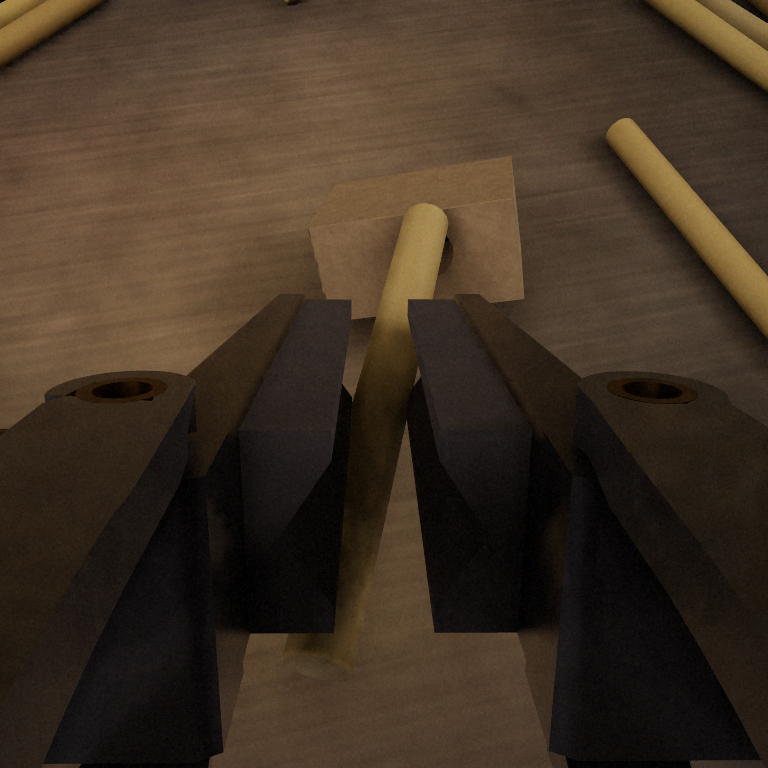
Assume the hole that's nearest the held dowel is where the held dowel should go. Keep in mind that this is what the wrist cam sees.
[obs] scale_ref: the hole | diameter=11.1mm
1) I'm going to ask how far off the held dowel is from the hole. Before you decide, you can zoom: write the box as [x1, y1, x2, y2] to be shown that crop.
[350, 110, 630, 390]
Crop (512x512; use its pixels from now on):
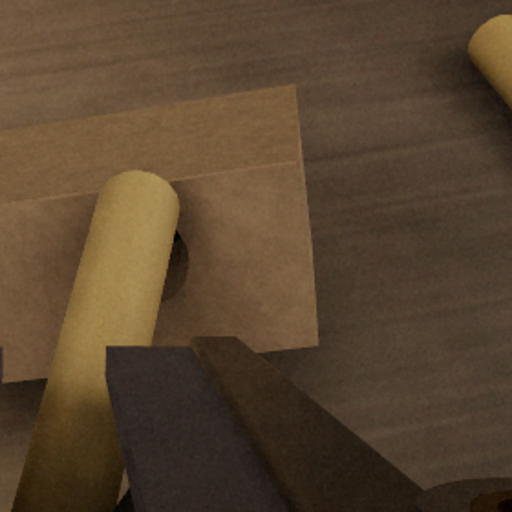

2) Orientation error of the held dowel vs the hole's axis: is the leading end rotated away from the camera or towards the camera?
towards

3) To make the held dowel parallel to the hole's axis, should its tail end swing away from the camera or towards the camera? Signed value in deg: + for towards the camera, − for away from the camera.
19

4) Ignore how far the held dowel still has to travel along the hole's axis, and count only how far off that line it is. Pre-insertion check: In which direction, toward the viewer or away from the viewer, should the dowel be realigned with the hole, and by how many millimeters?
Away from the viewer, 7.9 mm
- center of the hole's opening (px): (141, 262)
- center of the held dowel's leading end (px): (139, 202)
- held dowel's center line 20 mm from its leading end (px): (110, 321)
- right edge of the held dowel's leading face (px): (179, 212)
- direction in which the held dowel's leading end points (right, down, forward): [0.19, -0.76, 0.63]
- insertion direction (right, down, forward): [0.13, -0.51, 0.85]
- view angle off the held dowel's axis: 38°
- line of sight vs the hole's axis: 22°
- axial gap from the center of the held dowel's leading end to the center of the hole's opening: 2.6 mm
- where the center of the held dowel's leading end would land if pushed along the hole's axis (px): (141, 195)
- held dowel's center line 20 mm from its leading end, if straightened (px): (122, 267)
